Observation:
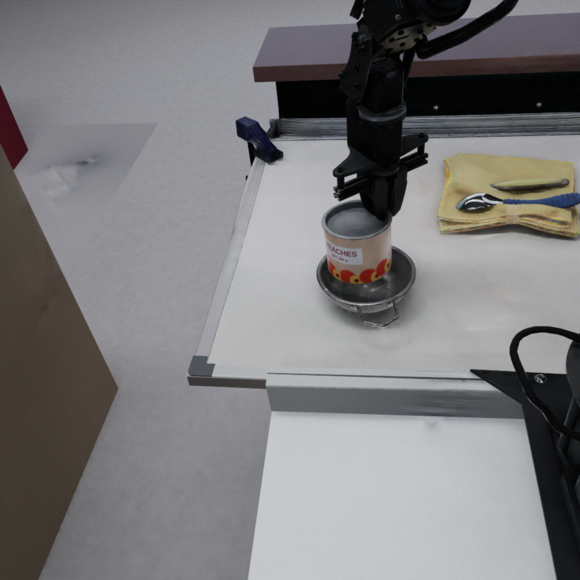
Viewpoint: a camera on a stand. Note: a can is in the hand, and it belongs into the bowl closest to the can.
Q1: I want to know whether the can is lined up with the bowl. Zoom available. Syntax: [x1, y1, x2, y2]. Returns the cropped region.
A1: [250, 170, 460, 380]
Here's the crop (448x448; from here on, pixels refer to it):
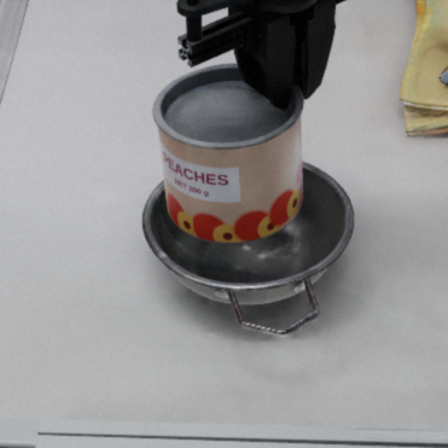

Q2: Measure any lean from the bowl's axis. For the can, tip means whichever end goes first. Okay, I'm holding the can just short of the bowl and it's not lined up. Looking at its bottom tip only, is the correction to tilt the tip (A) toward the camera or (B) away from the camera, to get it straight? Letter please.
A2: B

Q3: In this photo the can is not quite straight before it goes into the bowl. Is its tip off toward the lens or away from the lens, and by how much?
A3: Toward the lens, 2°

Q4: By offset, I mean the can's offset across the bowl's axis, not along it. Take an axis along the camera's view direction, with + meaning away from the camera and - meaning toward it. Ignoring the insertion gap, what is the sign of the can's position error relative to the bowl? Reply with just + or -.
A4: +
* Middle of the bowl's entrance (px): (247, 215)
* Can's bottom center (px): (234, 200)
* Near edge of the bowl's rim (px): (248, 283)
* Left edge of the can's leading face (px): (167, 203)
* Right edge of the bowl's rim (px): (346, 214)
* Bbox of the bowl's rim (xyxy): [152, 155, 343, 281]
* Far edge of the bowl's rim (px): (246, 155)
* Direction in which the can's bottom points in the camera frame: [0.13, 0.75, 0.65]
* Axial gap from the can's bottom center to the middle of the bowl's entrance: 3.6 mm
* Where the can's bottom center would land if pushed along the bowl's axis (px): (234, 206)
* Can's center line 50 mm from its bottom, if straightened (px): (233, 115)
